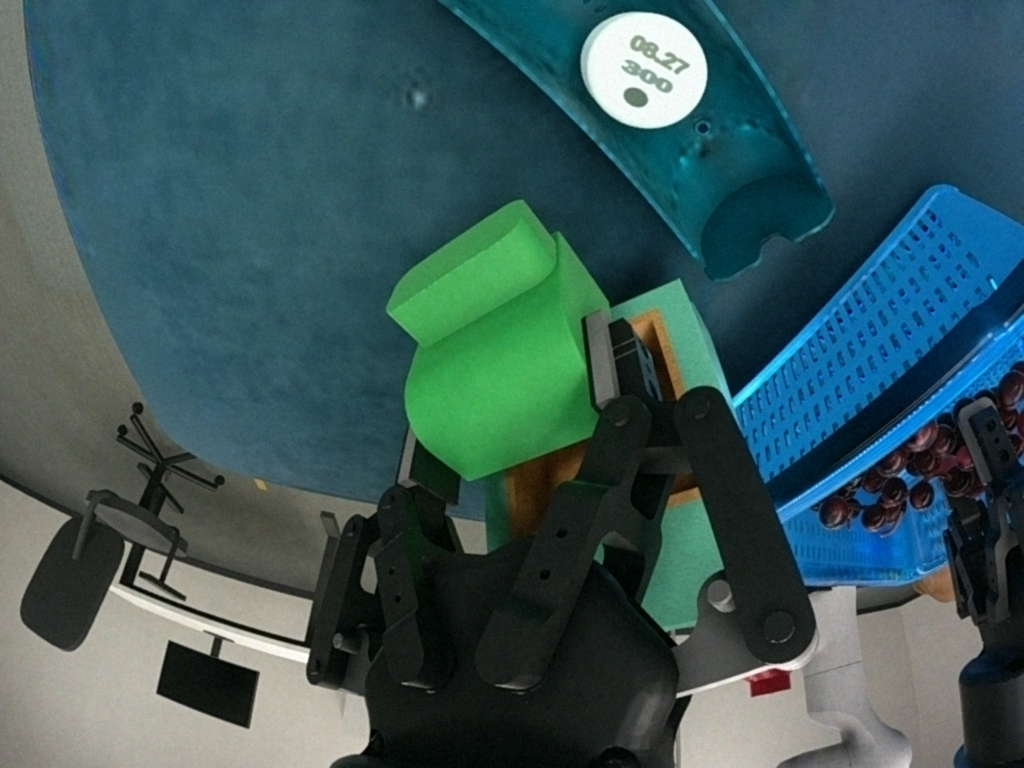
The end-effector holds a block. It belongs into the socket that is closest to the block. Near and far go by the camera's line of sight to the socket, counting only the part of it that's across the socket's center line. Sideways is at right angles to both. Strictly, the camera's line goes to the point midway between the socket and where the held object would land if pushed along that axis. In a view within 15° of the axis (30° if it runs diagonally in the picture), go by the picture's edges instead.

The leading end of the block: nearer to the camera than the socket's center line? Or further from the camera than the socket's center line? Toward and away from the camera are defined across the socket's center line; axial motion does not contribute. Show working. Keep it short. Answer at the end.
Leading end at (542, 386), socket at (588, 425)
Gap along the axis ≈ 12.2 mm
Pushed straight in, it lands at (557, 399)
Its miss has a component of 40.4 px further from the camera
Scale that way ≈ 2.16 px/mm
Offset = 40.4 / 2.16 = 18.7 mm
So: Further

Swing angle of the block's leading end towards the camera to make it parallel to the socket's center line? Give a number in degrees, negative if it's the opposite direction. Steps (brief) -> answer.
Leading end at (542, 386)
50 mm back along its center line: (455, 293)
If it were straight, that would be at (458, 318)
The difference has a component of 23.2 px further from the camera
At about 1.9 px/mm, that's 23.2 / 1.9 = 12.2 mm
Its back end leans asin(12.2 / 50) = 14° that way, so its leading end points nearer to the camera
So: -14

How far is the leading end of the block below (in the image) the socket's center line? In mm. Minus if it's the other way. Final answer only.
-0.2

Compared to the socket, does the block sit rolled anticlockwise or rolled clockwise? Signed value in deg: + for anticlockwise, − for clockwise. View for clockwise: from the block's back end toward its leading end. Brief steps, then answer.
Across its leading end, its midline runs from (477, 416) to (617, 352)
Matched to the socket, that would run from (477, 415) to (617, 353)
So it's rolled about 1° anticlockwise
So: +1

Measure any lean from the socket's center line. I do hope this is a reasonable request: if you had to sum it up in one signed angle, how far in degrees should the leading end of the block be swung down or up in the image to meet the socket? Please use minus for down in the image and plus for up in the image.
+7°

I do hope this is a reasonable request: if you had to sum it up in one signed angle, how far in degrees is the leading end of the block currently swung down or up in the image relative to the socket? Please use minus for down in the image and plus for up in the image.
-7°

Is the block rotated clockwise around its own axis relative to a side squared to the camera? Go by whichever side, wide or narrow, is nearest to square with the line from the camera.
Yes

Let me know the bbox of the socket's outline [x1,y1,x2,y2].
[505, 318, 699, 535]

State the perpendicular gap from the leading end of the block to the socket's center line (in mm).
18.7 mm
